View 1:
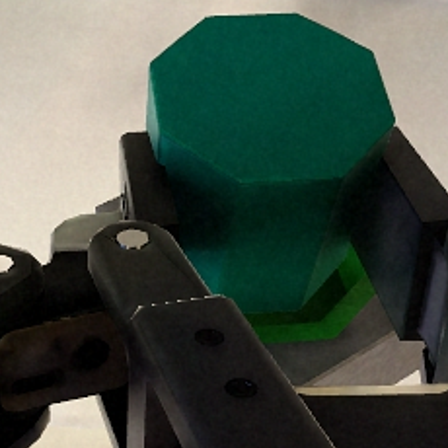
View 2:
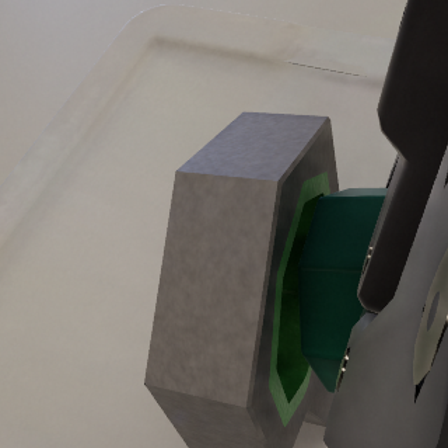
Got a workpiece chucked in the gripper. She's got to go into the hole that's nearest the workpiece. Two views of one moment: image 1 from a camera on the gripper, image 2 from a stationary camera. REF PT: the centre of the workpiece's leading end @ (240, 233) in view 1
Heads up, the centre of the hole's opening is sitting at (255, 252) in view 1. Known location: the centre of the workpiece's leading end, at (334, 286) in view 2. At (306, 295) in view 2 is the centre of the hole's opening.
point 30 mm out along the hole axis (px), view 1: (269, 129)
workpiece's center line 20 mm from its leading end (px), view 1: (253, 167)
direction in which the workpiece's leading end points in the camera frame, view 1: [0.03, 0.56, 0.83]
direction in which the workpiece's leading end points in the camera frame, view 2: [-0.83, -0.01, 0.56]
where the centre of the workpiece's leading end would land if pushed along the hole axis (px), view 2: (310, 283)
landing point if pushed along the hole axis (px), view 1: (238, 250)
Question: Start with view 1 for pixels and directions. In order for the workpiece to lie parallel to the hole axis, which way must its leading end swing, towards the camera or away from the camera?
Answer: towards
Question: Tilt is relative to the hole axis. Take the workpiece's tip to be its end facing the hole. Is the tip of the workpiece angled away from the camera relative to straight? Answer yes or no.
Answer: yes
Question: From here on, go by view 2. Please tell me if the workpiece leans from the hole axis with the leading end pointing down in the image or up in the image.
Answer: down
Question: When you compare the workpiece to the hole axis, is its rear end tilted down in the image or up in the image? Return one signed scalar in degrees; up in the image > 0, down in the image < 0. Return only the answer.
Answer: +5
